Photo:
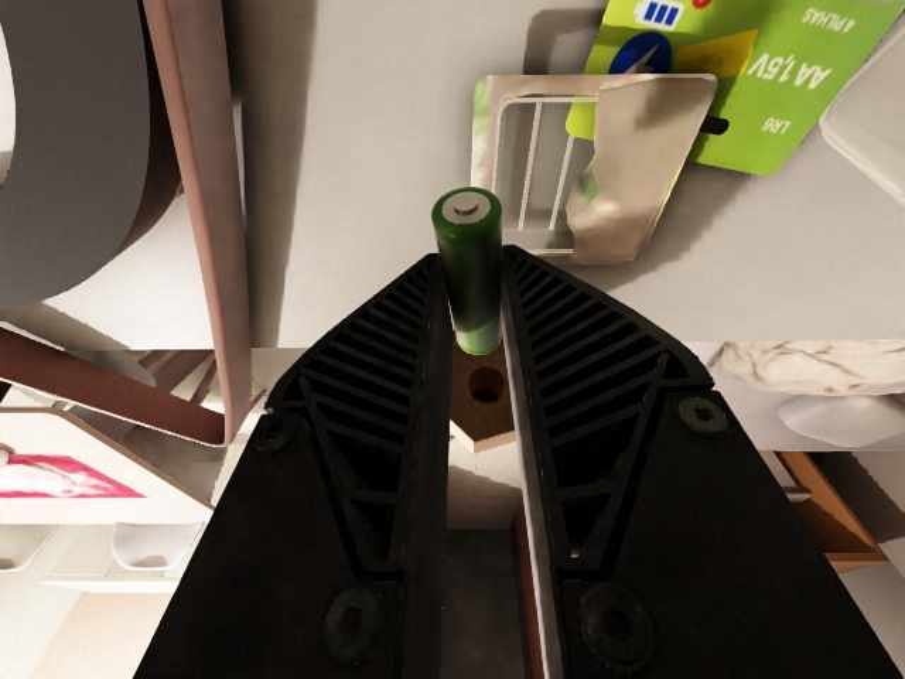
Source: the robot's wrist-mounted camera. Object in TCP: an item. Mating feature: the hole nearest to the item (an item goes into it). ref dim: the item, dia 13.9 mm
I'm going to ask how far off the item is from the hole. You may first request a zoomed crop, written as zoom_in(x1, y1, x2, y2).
zoom_in(340, 180, 600, 440)
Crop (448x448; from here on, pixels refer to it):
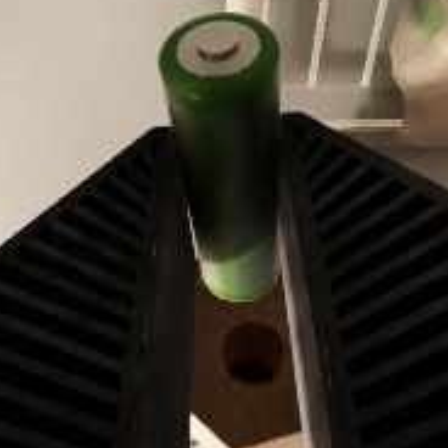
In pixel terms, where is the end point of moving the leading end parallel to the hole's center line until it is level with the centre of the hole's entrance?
[238, 332]
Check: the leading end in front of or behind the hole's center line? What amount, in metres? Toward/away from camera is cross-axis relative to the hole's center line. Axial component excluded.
0.004 m behind
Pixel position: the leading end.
[240, 271]
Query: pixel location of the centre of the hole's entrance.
[253, 352]
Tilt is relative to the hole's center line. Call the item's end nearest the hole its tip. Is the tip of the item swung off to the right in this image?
Yes.
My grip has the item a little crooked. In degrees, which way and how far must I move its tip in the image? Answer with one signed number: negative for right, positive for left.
4°
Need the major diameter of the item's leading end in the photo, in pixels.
75
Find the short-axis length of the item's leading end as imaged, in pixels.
64
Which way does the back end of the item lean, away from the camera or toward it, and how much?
Away from the camera, 5 degrees.
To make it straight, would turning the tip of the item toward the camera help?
No
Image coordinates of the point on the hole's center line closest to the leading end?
[260, 294]
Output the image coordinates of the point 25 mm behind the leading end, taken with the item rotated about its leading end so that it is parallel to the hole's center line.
[243, 196]
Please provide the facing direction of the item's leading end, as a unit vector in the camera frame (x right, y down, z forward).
[0.12, 0.51, 0.85]
